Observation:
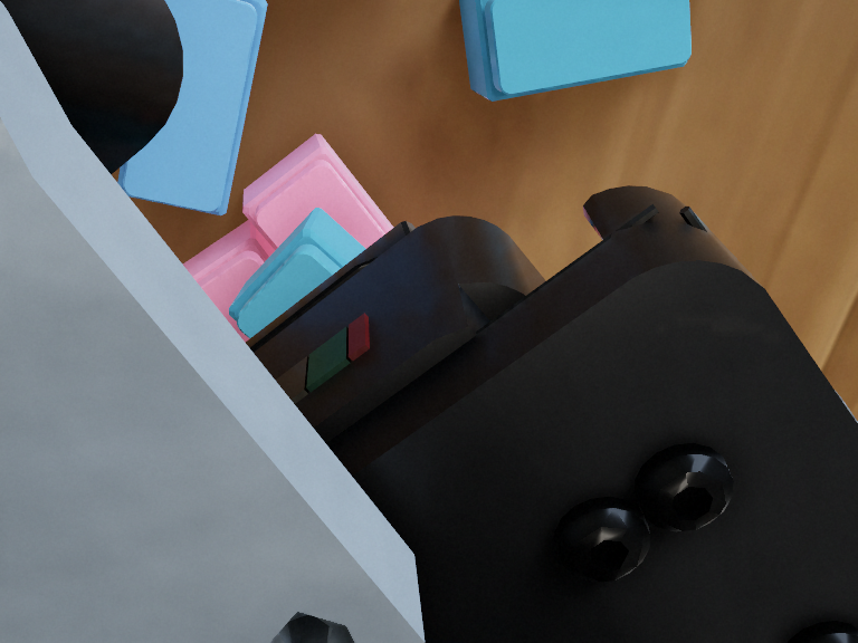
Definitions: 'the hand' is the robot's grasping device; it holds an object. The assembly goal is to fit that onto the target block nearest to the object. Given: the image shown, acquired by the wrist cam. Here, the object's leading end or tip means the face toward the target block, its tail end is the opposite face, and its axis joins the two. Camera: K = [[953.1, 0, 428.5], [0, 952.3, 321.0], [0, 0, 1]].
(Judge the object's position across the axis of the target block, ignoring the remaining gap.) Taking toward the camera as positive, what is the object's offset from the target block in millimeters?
-6.5 mm

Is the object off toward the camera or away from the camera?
away from the camera

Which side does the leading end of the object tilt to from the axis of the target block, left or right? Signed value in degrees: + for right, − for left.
9.6

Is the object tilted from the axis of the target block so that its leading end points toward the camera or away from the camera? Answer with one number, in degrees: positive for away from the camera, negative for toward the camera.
3.9

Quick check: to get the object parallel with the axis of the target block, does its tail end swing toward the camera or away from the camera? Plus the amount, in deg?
Away, 3.9°

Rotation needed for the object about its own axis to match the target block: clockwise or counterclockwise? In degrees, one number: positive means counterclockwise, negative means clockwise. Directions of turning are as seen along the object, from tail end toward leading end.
-10.2

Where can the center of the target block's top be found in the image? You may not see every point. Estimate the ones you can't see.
[349, 264]

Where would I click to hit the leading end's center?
[364, 319]

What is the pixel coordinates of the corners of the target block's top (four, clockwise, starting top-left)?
[248, 217], [324, 158], [443, 308], [372, 362]

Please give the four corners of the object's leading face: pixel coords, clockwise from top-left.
[317, 204], [482, 354], [407, 426], [243, 284]

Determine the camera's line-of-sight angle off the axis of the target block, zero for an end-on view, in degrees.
17.6°

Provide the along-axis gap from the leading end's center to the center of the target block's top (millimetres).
13.3 mm

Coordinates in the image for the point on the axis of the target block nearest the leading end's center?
[356, 286]

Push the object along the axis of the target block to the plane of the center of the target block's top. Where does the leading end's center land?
[356, 296]

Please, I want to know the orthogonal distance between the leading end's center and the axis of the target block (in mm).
6.6 mm

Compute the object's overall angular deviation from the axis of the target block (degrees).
10.4°
